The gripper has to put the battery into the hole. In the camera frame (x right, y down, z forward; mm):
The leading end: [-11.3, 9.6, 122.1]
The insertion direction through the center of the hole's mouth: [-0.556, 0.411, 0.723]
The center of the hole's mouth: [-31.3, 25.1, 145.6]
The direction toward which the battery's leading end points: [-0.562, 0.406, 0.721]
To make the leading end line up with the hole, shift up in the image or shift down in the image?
Down
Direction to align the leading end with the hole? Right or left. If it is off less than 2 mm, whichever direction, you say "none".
none
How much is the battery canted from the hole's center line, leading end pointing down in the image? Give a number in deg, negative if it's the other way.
0
